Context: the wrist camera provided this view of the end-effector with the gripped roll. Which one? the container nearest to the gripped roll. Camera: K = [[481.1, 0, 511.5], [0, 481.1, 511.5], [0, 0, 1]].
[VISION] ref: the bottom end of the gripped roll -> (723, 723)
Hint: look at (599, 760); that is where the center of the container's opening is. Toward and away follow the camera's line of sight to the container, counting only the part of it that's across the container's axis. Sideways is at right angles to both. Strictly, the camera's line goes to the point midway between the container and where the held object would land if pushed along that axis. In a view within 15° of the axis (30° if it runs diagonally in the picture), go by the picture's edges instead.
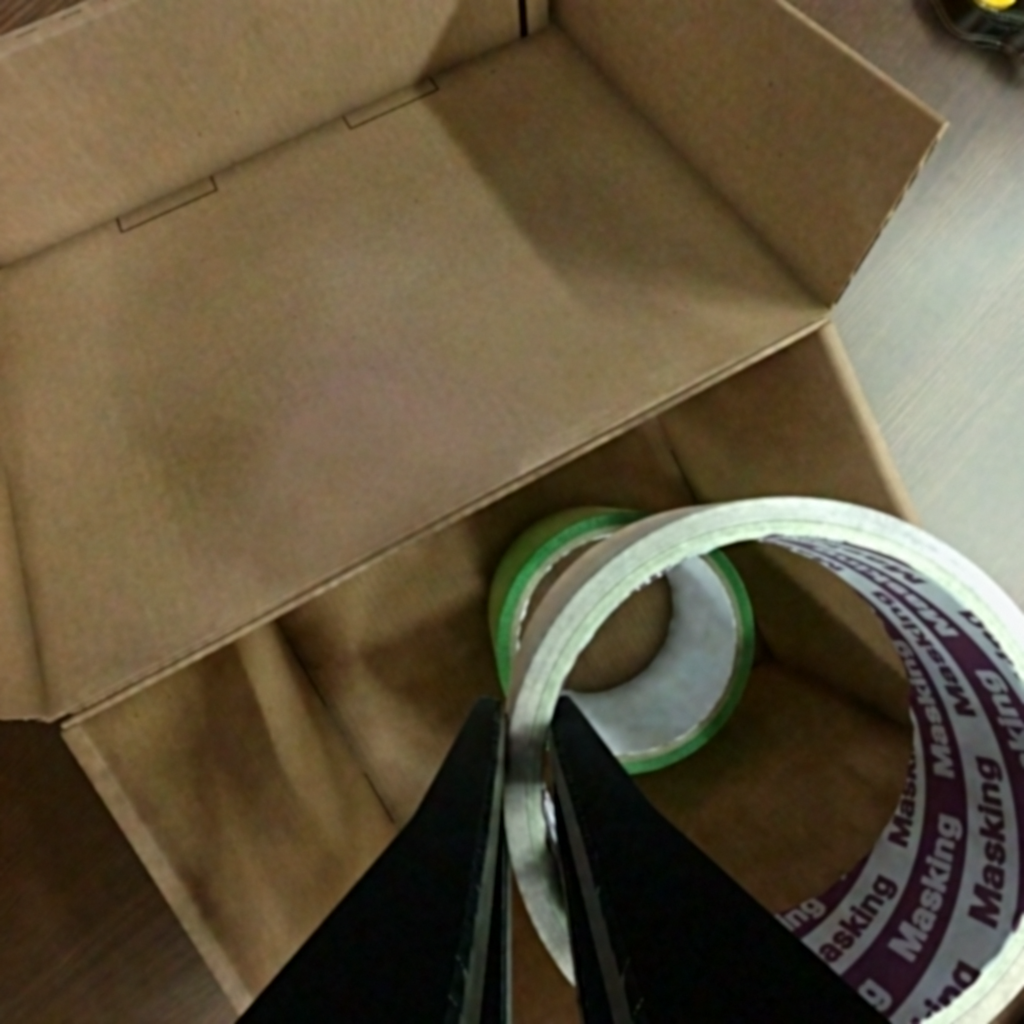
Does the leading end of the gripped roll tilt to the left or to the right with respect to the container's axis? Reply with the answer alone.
Right
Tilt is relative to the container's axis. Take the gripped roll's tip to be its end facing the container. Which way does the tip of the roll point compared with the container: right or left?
Right
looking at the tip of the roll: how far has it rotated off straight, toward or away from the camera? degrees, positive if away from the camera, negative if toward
+7°
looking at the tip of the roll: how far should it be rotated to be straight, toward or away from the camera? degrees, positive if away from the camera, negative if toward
-7°
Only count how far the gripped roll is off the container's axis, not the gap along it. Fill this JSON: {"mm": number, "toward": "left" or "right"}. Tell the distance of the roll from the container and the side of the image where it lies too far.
{"mm": 26, "toward": "right"}
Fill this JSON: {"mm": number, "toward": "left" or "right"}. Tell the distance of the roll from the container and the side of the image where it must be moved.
{"mm": 26, "toward": "left"}
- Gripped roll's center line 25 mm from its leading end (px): (794, 788)
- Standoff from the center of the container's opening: 13 mm
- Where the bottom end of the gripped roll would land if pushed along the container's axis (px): (693, 696)
